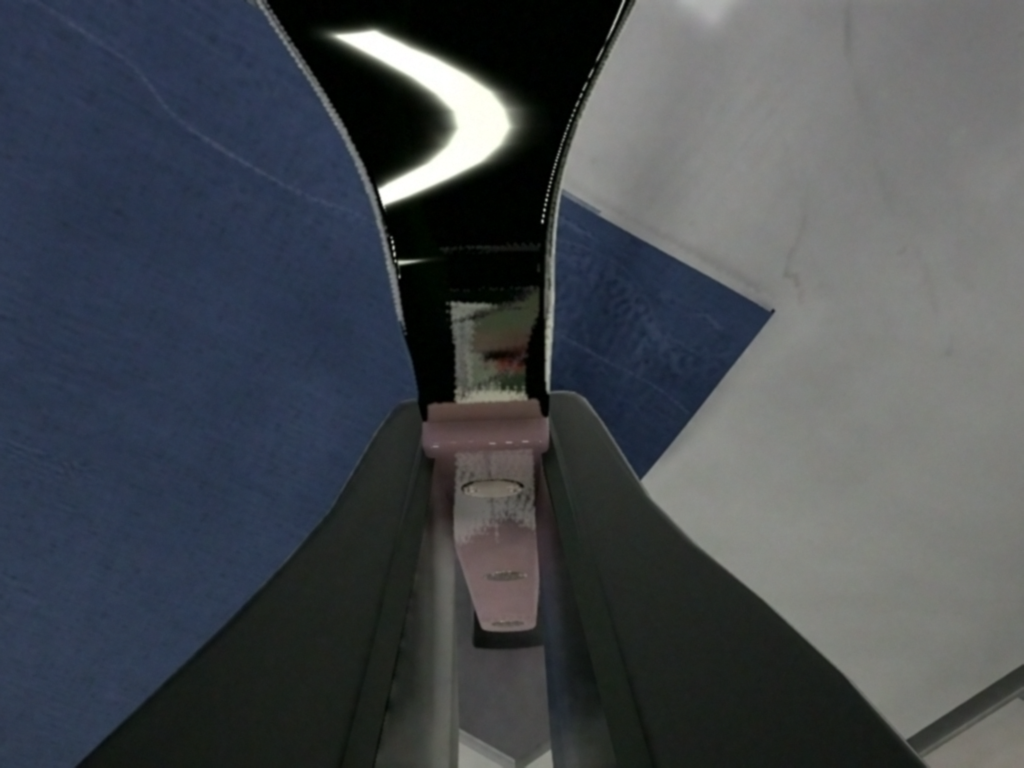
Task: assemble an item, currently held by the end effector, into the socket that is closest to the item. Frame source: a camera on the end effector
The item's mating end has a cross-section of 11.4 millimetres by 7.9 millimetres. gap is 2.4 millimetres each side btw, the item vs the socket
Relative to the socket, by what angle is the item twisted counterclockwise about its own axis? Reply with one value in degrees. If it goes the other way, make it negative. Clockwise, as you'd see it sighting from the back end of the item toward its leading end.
-1

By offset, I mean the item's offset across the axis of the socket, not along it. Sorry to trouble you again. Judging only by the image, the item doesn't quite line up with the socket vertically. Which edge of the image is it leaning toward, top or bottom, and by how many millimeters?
Top, 1 mm

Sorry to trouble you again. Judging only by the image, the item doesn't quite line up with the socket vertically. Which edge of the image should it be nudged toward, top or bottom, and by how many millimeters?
Bottom, 1 mm

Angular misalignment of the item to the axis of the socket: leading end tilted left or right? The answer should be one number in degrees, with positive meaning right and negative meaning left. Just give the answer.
1

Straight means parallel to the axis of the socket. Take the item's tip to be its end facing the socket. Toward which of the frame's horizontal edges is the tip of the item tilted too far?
Toward the top edge

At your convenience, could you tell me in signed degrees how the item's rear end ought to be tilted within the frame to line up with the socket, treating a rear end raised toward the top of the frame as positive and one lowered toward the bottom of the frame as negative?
+6°

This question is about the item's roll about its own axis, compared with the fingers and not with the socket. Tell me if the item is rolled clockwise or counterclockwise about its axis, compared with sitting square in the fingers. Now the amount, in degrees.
2° clockwise

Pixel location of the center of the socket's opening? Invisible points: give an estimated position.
(509,618)

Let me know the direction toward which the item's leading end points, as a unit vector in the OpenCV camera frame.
[0.02, 0.40, 0.92]

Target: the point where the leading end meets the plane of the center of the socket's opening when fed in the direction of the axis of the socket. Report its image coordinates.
(508,615)

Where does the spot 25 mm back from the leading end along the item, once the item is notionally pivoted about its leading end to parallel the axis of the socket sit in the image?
(507,578)
